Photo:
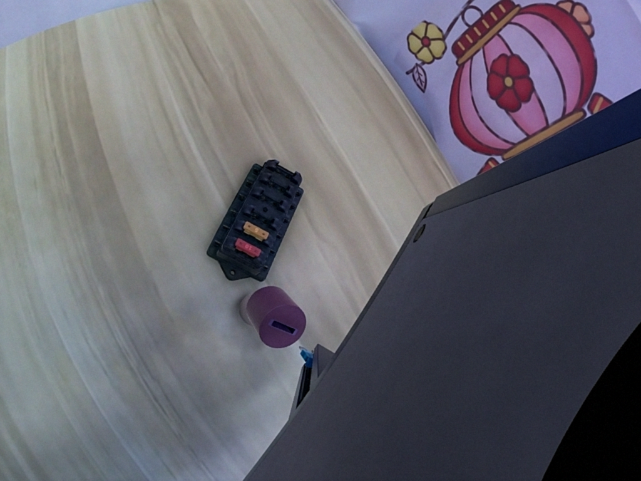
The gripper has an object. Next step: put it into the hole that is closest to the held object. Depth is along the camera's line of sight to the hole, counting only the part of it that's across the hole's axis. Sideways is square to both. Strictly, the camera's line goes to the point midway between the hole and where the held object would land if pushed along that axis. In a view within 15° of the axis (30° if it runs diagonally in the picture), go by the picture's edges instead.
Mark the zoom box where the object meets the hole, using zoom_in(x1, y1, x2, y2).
zoom_in(230, 290, 330, 390)
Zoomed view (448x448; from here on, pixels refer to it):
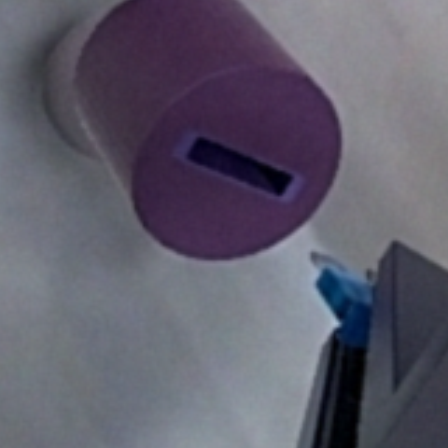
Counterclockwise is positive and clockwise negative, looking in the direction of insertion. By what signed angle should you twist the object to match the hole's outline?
-2.7°
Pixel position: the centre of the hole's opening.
x=240, y=167
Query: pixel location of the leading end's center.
x=349, y=264
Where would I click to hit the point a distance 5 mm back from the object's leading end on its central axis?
x=365, y=284
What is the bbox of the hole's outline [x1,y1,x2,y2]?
[183, 135, 294, 197]
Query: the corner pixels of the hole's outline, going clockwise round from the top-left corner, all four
x=198, y=135, x=294, y=176, x=280, y=197, x=183, y=158
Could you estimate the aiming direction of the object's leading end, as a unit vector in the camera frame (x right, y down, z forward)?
[-0.43, -0.24, 0.87]
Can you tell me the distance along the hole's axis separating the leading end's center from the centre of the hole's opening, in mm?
30 mm
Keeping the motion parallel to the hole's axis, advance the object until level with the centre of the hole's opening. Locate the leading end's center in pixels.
x=260, y=155
